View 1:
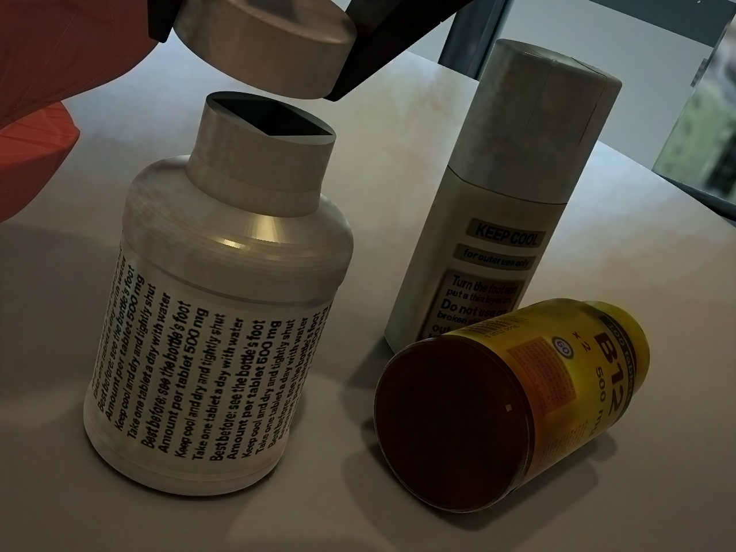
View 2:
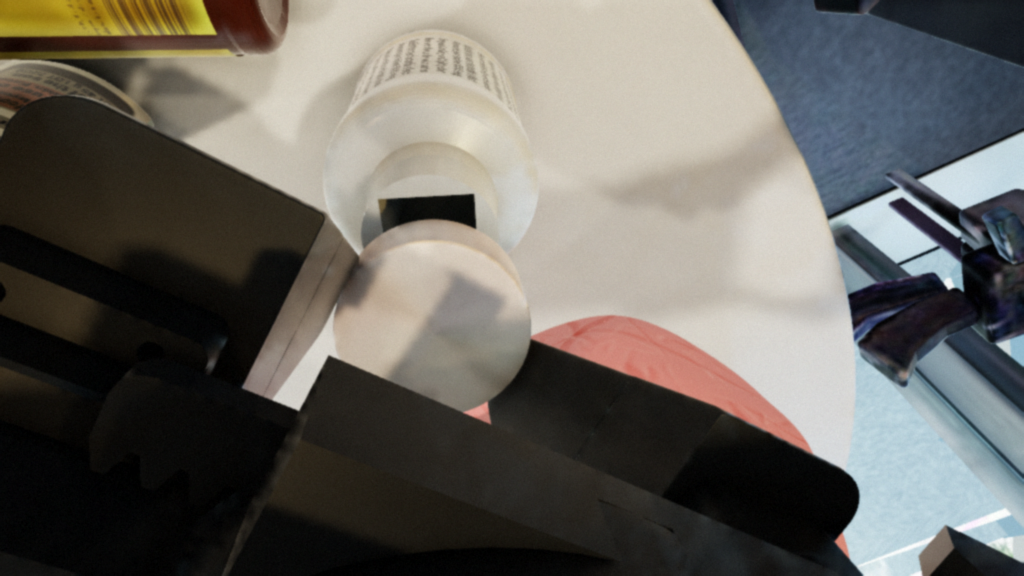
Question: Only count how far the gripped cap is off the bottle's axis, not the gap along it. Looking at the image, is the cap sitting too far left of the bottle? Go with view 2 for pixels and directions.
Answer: No
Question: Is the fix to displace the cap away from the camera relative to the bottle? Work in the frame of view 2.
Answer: No
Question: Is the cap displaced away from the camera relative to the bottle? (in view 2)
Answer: Yes
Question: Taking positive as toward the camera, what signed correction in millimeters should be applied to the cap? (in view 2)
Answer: +10.4 mm
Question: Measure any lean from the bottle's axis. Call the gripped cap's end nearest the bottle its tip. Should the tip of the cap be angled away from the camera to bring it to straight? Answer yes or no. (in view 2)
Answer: no
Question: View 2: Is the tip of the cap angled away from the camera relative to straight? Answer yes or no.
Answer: yes
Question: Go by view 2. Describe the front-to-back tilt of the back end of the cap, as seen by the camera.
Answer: Leaning toward the camera
